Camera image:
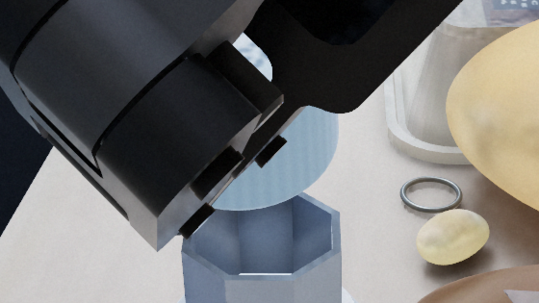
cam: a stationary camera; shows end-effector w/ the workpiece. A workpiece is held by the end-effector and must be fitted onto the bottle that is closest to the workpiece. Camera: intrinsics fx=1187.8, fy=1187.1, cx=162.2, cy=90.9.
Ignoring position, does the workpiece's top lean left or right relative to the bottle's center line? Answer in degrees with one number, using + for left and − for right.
1

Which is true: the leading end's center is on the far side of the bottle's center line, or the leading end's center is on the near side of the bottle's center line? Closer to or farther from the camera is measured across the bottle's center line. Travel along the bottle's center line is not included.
far side

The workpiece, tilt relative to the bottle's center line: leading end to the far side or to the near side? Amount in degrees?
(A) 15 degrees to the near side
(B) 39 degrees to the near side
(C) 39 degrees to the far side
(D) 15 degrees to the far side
D

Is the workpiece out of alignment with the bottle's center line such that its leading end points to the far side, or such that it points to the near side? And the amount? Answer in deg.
15 degrees to the far side

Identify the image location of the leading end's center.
(240, 138)

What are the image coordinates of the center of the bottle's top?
(261, 231)

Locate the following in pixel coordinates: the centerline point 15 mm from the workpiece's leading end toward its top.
(235, 76)

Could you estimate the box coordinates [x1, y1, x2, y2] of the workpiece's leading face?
[144, 70, 338, 213]

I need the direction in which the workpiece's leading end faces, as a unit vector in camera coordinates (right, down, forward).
[0.10, 0.71, 0.70]

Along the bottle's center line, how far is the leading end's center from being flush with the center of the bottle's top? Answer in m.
0.011 m

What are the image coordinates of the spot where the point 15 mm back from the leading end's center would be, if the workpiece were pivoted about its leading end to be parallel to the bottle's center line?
(236, 62)

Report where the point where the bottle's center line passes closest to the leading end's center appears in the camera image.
(258, 176)

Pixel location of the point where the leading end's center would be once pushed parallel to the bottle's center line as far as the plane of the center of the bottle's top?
(243, 191)
